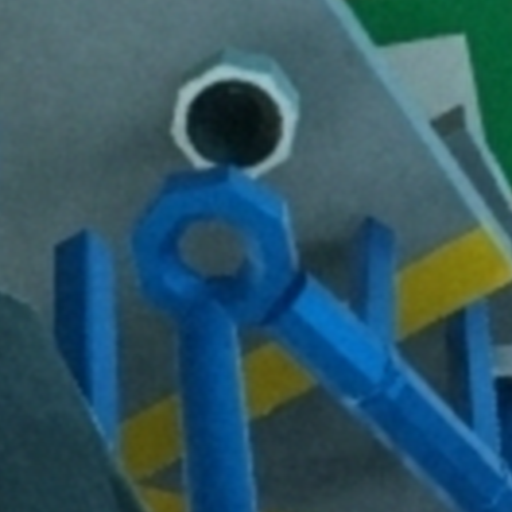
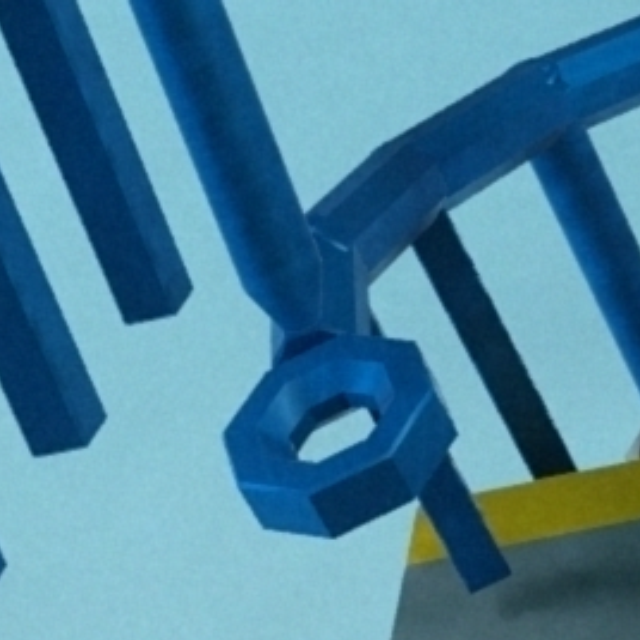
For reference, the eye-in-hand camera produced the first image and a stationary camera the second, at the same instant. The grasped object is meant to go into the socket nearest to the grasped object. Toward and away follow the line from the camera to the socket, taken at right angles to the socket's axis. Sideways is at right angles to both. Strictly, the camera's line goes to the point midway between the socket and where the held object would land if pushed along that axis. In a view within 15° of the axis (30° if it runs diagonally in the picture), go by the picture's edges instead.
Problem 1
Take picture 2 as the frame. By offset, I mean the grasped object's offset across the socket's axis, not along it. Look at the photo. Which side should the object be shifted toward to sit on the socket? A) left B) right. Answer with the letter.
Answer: A
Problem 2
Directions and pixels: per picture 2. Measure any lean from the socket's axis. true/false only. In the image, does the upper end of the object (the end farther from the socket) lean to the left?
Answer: false
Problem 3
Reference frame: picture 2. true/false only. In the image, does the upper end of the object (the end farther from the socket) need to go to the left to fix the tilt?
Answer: true
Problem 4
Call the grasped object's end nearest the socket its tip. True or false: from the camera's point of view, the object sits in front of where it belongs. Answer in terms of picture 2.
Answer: False
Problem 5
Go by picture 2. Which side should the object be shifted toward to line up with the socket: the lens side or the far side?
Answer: the lens side
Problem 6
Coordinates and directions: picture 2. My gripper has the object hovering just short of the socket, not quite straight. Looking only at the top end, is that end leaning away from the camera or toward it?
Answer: Away from the camera.
